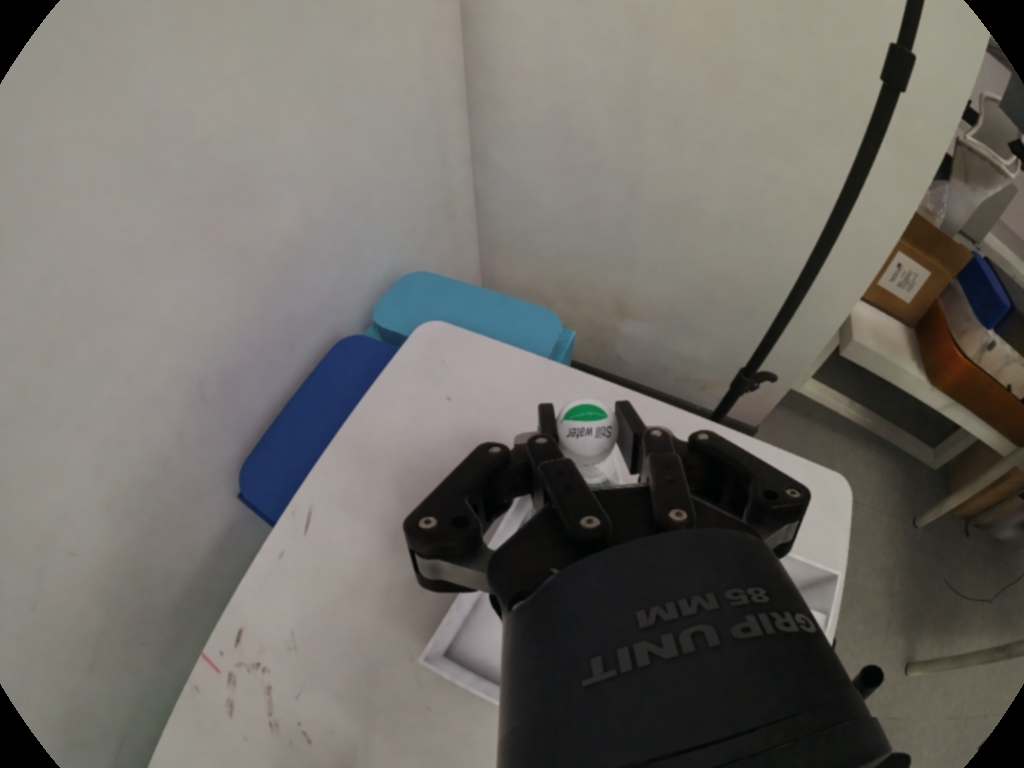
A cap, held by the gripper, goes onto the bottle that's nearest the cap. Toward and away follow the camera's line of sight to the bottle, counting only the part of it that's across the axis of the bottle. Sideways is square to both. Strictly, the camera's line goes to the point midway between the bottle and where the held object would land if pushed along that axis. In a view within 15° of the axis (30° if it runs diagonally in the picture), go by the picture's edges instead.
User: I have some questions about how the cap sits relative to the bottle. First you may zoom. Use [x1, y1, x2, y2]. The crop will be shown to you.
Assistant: [530, 360, 670, 500]
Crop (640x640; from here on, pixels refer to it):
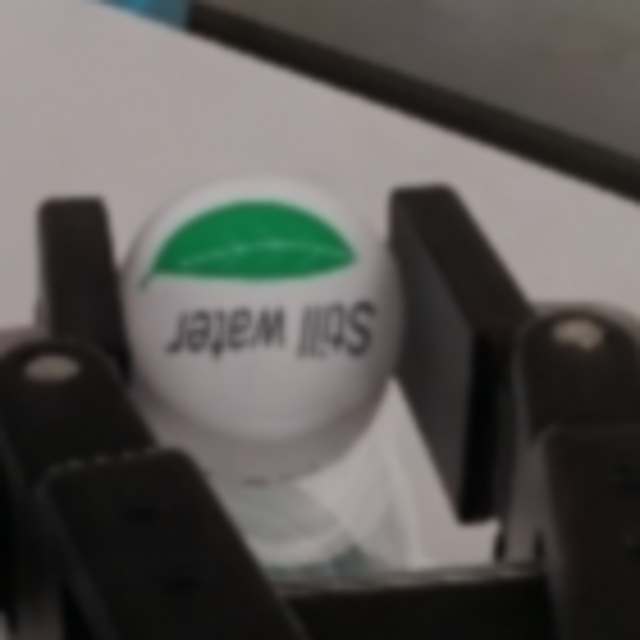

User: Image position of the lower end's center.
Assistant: (247, 353)

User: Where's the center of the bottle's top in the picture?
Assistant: (296, 384)

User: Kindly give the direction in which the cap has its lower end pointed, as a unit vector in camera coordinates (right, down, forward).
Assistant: [0.06, 0.48, 0.88]

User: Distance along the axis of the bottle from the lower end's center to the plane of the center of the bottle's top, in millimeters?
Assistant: 4.2 mm

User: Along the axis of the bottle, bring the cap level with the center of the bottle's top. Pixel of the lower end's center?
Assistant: (242, 369)

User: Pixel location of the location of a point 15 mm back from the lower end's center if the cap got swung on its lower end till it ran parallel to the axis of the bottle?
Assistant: (267, 290)

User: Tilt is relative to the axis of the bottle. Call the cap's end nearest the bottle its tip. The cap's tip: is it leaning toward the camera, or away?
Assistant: away

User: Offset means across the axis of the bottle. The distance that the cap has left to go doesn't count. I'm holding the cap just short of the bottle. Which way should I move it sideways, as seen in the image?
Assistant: Right.

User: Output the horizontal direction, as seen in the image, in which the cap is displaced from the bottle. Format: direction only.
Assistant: left

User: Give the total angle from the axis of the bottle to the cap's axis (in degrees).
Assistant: 6 degrees
